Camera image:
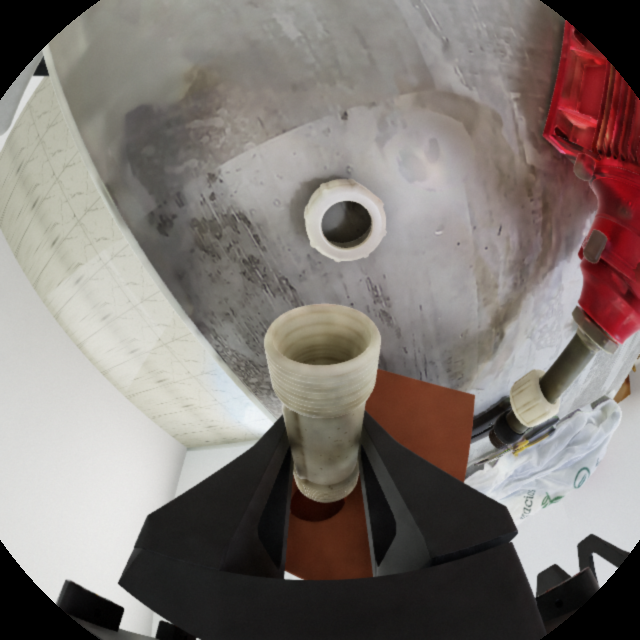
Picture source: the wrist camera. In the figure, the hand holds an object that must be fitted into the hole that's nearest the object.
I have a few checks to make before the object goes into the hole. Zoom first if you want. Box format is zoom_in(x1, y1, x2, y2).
zoom_in(190, 300, 470, 580)
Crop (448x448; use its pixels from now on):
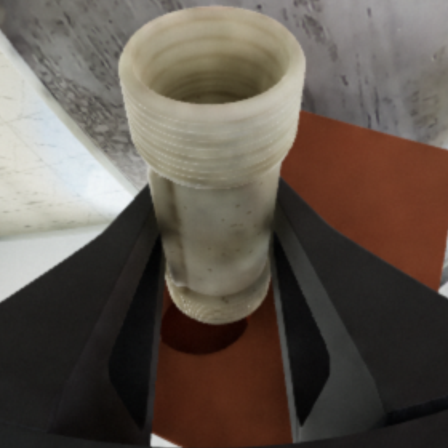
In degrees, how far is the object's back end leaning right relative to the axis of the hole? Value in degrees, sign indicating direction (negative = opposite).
1
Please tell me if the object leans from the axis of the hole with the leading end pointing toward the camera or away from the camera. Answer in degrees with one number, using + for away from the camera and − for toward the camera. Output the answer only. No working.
-3
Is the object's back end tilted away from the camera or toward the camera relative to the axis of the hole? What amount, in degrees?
3 degrees away
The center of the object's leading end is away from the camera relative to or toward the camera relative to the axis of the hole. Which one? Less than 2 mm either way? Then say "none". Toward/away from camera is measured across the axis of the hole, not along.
away
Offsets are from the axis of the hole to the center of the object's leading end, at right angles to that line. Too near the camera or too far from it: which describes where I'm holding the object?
Too far from it.
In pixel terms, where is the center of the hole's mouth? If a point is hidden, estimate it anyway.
[198, 305]
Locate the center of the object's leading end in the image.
[218, 280]
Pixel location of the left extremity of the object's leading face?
[168, 285]
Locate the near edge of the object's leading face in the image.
[225, 325]
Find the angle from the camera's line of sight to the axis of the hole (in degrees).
18
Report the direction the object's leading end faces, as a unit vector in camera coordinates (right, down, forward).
[0.03, 0.84, 0.54]
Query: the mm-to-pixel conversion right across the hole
3.2
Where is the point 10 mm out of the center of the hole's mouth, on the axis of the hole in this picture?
[196, 296]
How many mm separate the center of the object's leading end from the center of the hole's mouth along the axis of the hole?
8 mm
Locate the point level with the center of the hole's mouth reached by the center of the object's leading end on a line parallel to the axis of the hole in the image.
[218, 289]
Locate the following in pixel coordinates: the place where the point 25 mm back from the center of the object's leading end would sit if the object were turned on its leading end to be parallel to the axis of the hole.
[216, 247]
